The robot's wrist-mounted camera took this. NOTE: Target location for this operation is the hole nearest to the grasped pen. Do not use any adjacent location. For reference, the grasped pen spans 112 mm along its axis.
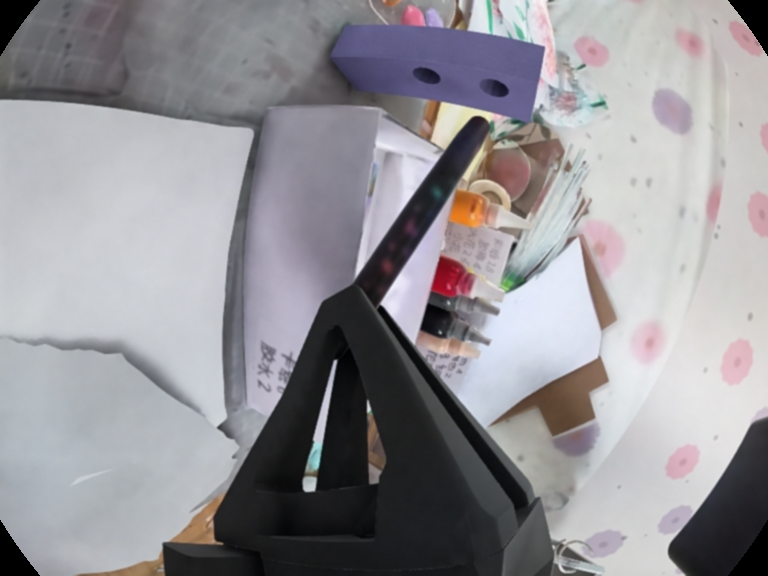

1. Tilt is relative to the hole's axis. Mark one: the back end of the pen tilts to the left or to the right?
left
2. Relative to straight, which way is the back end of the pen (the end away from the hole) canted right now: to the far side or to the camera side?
Camera side
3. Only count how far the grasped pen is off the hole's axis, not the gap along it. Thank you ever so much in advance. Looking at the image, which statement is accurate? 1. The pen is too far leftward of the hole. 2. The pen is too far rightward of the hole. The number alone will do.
1
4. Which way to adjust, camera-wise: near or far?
Far.
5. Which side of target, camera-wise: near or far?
Near.
